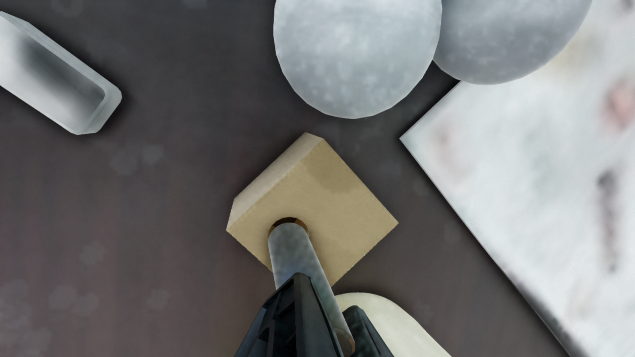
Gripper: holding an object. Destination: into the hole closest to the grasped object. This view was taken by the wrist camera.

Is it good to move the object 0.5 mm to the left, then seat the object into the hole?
Not yet. That move goes the wrong way. Tilt the object's rear end 6.1 deg toward the viewer, pivoting on its leading end. Shift the object 0.5 mm to the right. Then slide it straight in.

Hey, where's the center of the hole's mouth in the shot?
(288, 237)

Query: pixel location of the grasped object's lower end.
(287, 240)

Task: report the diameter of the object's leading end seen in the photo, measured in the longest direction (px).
40

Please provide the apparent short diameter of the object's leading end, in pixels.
35

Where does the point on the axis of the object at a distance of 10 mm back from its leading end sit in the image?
(292, 255)

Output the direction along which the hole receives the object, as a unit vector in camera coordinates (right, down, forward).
[-0.18, -0.19, 0.97]

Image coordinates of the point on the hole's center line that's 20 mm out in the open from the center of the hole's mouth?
(295, 263)

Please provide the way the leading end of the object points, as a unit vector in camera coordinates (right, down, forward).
[-0.22, -0.28, 0.93]

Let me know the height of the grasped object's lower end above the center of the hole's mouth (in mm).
2.9

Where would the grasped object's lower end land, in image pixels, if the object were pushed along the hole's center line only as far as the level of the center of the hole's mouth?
(287, 236)
